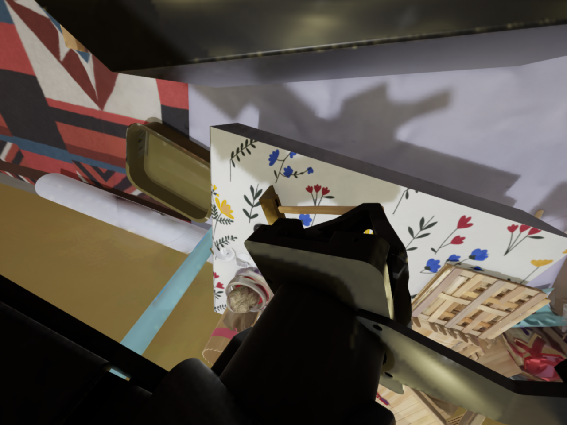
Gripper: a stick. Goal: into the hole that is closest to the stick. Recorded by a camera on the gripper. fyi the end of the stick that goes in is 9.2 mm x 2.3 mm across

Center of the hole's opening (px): [277, 203]
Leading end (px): [279, 209]
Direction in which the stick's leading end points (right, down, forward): [-0.77, -0.02, 0.64]
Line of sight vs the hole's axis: 48.0°
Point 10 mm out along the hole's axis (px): [283, 202]
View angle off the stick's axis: 49.1°
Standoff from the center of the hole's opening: 5.1 mm
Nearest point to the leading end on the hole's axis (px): [280, 202]
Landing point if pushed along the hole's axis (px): [275, 209]
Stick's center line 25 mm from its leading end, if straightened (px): [296, 209]

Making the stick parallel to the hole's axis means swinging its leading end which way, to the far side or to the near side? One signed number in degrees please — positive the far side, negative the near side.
0.5

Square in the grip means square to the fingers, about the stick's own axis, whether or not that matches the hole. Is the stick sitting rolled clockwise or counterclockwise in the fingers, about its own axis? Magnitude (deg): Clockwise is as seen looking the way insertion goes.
Unclear from this view: probably between 19.0° clockwise and 27.0° counterclockwise. A closer look or another angle would help.

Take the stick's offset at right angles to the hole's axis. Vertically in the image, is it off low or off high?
Low

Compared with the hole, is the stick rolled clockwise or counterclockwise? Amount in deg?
Hard to tell from this view: somewhere between 16.0° clockwise and 31.0° counterclockwise. I'd look again from closer, or from another side.
